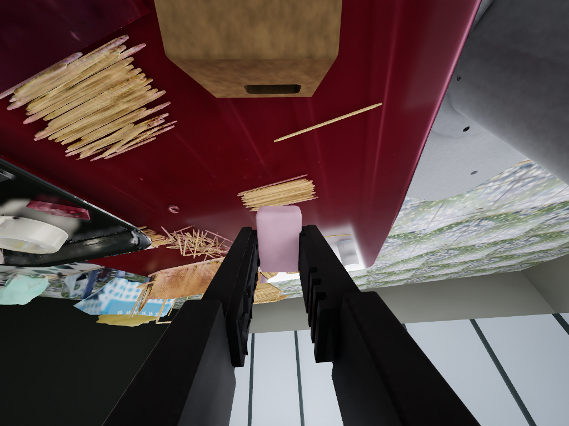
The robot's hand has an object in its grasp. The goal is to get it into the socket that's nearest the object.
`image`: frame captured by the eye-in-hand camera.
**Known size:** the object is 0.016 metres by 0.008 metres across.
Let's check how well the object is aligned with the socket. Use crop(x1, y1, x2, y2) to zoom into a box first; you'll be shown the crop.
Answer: crop(150, 50, 440, 340)
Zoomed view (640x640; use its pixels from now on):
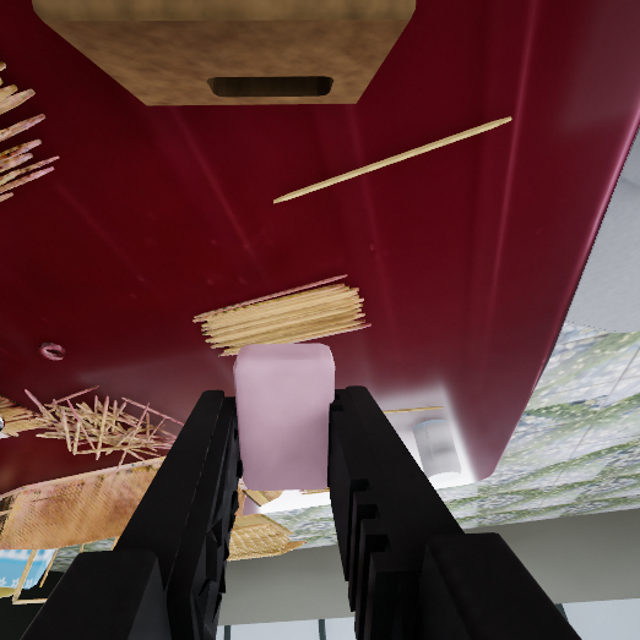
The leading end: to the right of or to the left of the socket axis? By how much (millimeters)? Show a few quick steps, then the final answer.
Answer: Leading end at (284, 349), socket at (271, 87)
Gap along the axis ≈ 36.6 mm
Pushed straight in, it lands at (275, 76)
Its miss has a component of 4.9 px right
Scale that way ≈ 7.58 px/mm
Offset = 4.9 / 7.58 = 0.6 mm
Answer: right, 0.6 mm
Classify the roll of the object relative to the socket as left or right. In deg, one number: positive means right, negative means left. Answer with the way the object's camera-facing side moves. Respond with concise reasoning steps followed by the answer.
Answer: Across its leading end, its midline runs from (235, 349) to (332, 348)
Matched to the socket, that would run from (235, 350) to (332, 347)
So it's rolled about 1° left
Answer: -1
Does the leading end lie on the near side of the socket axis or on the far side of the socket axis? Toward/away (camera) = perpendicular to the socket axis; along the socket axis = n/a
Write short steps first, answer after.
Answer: Leading end at (284, 349), socket at (271, 87)
Gap along the axis ≈ 36.6 mm
Pushed straight in, it lands at (275, 76)
Its miss has a component of 11.1 px to the near side
Scale that way ≈ 2.51 px/mm
Offset = 11.1 / 2.51 = 4.4 mm
Answer: near side
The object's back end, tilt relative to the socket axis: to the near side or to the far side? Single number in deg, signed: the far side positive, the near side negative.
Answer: 1
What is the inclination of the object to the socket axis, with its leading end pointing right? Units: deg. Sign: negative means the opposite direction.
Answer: 0
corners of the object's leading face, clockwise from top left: (239, 341), (330, 340), (334, 357), (231, 359)
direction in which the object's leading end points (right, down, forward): [-0.01, -0.93, -0.38]
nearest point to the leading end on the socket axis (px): (279, 340)
